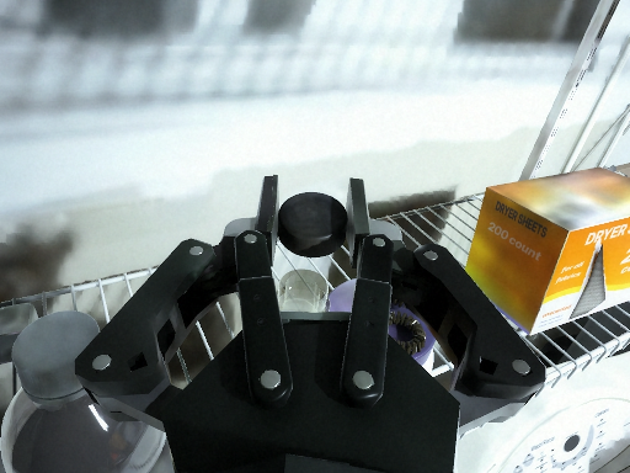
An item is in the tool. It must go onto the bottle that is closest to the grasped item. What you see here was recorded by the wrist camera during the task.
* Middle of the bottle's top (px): x=304, y=284
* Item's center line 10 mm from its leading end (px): x=312, y=216
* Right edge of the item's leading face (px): x=346, y=235
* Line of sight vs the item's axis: 44°
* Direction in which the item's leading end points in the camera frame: [-0.04, 0.69, 0.72]
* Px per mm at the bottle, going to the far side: 1.4
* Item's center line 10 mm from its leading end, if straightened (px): x=314, y=213

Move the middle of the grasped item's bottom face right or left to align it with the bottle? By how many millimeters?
0 mm

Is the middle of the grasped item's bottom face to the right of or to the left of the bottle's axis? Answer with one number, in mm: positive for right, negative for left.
0

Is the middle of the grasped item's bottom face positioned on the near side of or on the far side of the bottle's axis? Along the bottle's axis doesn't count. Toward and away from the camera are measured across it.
Near side

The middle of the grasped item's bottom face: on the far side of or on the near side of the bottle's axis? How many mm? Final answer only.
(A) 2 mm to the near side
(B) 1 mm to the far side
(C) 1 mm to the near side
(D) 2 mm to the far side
A

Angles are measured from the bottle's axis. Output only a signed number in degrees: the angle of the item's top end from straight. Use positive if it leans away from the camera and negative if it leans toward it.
-10
